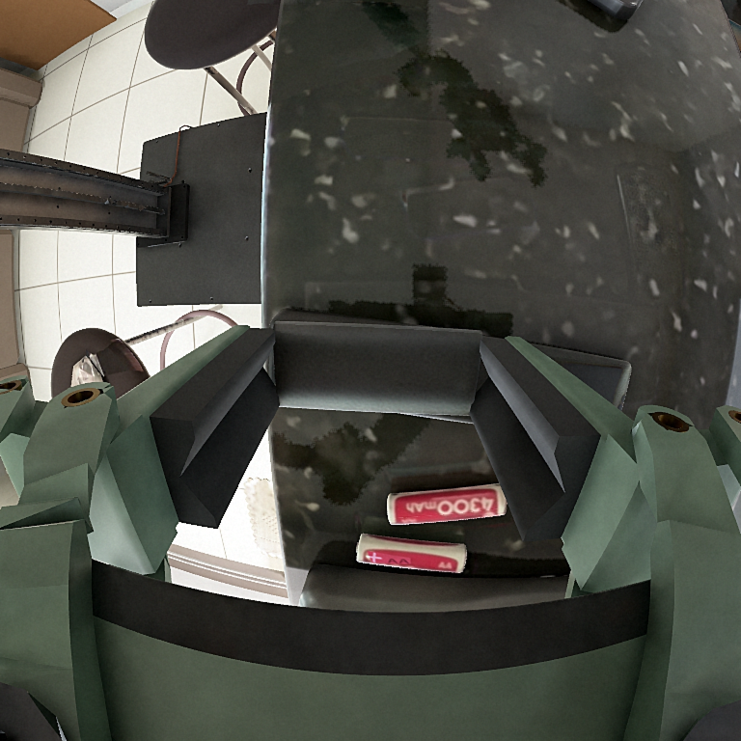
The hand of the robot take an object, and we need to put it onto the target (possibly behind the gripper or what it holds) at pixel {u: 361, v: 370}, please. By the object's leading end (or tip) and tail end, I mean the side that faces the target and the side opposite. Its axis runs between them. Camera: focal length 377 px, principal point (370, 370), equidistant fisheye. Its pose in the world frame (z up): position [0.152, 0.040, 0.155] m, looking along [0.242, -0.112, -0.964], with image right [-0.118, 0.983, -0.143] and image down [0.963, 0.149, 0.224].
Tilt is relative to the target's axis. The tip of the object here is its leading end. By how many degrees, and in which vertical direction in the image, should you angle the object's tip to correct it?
8.6° down
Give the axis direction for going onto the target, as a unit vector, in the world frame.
[0.00, 0.00, -1.00]
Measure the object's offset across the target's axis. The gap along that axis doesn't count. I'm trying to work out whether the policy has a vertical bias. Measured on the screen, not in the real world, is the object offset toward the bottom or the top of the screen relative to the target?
Top
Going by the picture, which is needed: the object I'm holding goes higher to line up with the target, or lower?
lower
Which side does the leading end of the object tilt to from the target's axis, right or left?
Left
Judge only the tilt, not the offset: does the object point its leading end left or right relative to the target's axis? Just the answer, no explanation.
Left
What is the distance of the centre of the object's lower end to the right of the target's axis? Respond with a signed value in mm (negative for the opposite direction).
10.0
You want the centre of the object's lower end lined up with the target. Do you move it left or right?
Left
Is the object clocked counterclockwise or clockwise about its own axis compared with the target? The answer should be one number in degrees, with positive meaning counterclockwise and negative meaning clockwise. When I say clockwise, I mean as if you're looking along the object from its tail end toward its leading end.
4.0
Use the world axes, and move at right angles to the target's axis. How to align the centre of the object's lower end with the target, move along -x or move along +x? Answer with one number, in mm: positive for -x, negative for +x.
-10.1
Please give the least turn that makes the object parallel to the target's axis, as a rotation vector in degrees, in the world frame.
[8, -8, 0]
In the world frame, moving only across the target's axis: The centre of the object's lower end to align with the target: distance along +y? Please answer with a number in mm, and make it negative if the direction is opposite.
-8.8
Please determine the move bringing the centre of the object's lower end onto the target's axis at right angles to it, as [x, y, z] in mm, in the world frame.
[10.1, -8.8, 0.0]
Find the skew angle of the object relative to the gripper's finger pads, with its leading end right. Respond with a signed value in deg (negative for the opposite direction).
0.3
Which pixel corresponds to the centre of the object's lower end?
(376, 369)
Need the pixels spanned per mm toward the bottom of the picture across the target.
2.7
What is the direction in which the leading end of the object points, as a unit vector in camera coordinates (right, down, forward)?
[0.03, -0.37, 0.93]
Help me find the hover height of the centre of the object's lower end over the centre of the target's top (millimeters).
36.3
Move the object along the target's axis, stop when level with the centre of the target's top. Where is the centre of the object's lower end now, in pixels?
(389, 346)
